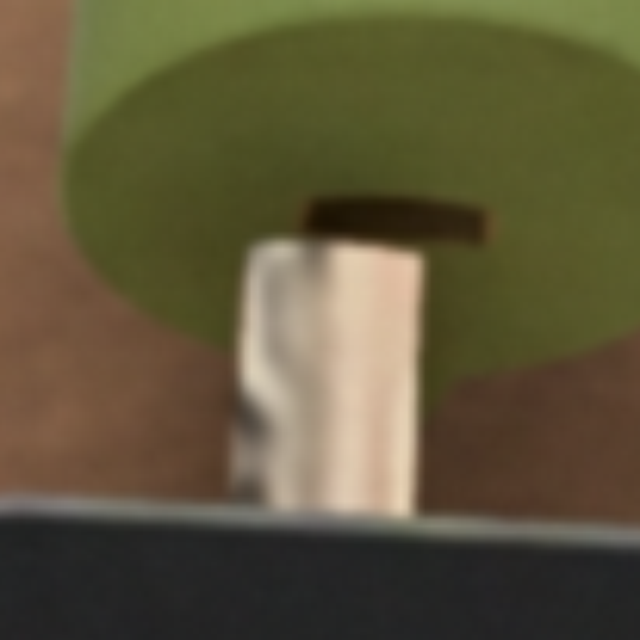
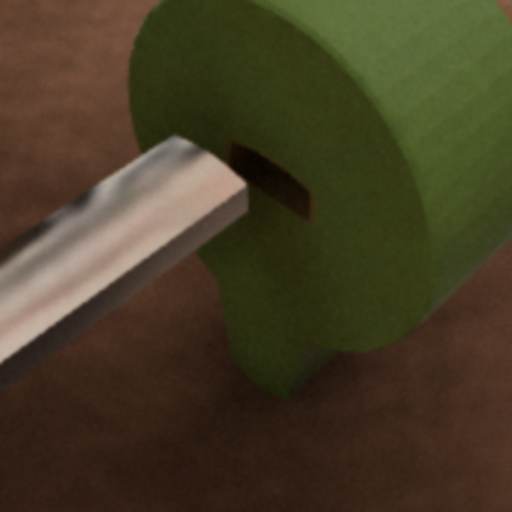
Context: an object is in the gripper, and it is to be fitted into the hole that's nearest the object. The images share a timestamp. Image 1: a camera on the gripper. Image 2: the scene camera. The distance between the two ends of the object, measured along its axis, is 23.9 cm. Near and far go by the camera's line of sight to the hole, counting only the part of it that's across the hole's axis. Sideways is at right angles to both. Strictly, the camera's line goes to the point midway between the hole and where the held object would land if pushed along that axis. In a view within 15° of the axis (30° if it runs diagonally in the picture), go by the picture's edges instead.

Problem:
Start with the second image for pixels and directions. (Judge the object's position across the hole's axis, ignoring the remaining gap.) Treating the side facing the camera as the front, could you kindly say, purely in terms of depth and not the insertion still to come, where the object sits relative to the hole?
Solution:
Behind it

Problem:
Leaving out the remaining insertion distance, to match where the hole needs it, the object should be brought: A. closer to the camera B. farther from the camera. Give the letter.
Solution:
A

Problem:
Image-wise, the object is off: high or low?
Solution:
High

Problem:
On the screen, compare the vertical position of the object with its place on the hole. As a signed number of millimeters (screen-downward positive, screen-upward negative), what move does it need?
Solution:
+5.1 mm

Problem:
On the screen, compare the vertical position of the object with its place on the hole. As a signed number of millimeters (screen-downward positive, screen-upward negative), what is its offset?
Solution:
-5.1 mm
